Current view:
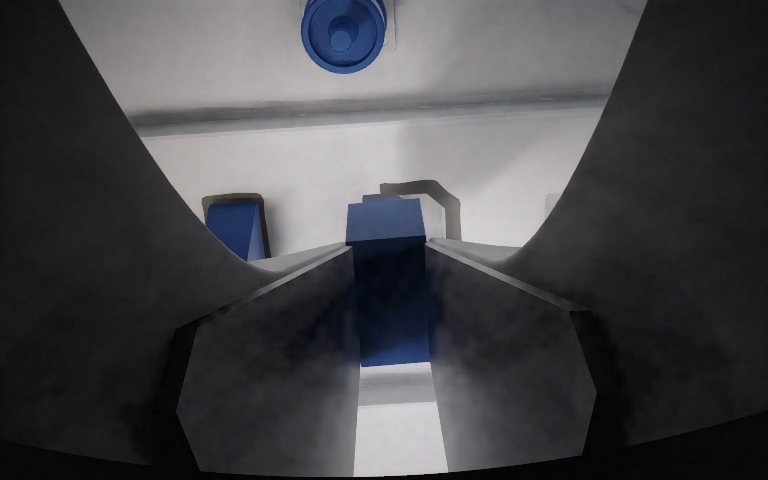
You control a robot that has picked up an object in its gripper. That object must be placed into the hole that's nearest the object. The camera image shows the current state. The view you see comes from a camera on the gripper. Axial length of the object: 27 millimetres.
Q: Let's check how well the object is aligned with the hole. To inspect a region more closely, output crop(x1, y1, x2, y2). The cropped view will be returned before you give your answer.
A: crop(240, 60, 530, 350)
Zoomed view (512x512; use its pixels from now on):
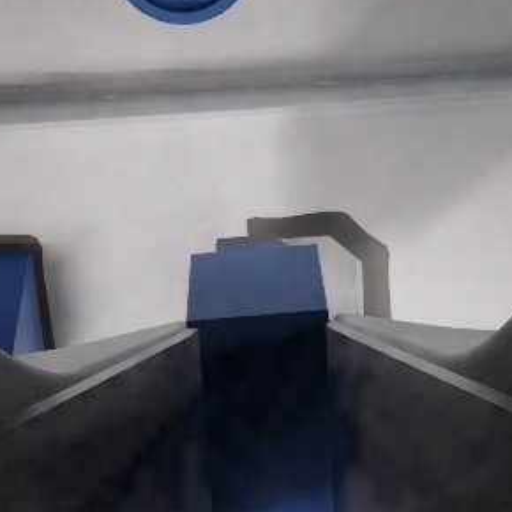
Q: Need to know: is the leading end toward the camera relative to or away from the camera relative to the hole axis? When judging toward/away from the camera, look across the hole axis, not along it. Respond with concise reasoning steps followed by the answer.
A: Leading end at [262, 312], hole at [320, 311]
Gap along the axis ≈ 16.5 mm
Pushed straight in, it lands at [260, 252]
Its miss has a component of 62.9 px toward the camera
Scale that way ≈ 8.09 px/mm
Offset = 62.9 / 8.09 = 7.8 mm
Answer: toward
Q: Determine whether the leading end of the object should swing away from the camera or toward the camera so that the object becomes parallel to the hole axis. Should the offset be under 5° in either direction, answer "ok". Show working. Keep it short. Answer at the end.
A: If it were straight, the object would be seen about 24° from end-on
It's seen about 22° from end-on
Its tail end leans 24 - 22 = 2° toward the camera, so its leading end points away from the camera
Answer: ok
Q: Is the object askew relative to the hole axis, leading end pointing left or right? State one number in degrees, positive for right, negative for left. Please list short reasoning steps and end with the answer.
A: Leading end at [262, 312]
20 mm back along its center line: [266, 396]
If it were straight, that would be at [265, 403]
The difference has a component of 2.1 px right
At about 11.24 px/mm, that's 2.1 / 11.24 = 0.2 mm
Its tail end leans asin(0.2 / 20) = 1° that way, so its leading end points left
Answer: -1
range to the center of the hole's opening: 16.0 cm
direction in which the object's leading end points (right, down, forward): [-0.01, -0.38, 0.93]
